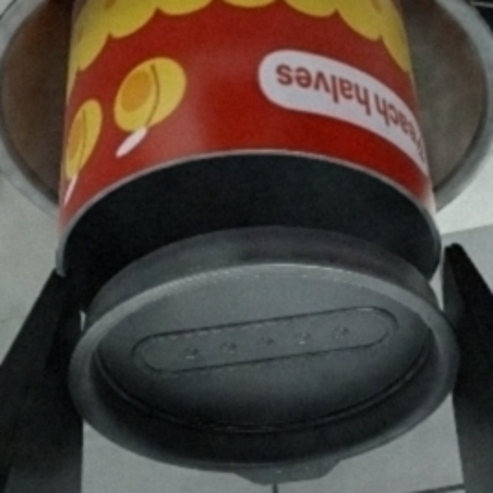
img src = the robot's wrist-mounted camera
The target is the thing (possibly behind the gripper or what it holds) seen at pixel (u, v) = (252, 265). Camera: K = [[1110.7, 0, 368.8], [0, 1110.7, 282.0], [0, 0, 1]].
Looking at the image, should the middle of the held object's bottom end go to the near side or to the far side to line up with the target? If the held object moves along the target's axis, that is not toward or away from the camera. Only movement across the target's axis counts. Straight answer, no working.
Near side
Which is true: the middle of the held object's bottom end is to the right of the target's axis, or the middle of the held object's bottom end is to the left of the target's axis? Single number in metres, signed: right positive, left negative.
0.0013
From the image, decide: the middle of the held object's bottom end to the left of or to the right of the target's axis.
Right
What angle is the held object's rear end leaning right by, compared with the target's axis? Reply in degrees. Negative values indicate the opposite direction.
-0.5
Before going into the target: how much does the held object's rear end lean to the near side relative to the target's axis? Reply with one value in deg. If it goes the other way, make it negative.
4.6
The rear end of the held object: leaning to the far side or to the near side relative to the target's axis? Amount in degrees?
Near side, 4.6°
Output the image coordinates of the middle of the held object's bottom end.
(265, 335)
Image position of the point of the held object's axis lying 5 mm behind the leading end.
(266, 359)
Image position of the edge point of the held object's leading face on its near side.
(258, 222)
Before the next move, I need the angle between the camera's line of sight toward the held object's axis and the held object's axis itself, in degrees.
56.1°
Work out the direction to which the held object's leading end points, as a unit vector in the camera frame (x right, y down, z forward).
[-0.10, -0.80, 0.59]
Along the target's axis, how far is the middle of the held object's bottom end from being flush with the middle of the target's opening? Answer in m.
0.0090 m
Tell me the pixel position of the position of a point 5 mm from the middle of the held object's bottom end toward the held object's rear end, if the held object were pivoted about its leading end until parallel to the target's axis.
(266, 360)
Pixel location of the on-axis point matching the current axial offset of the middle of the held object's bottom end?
(255, 311)
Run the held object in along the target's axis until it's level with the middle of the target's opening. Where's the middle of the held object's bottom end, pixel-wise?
(262, 290)
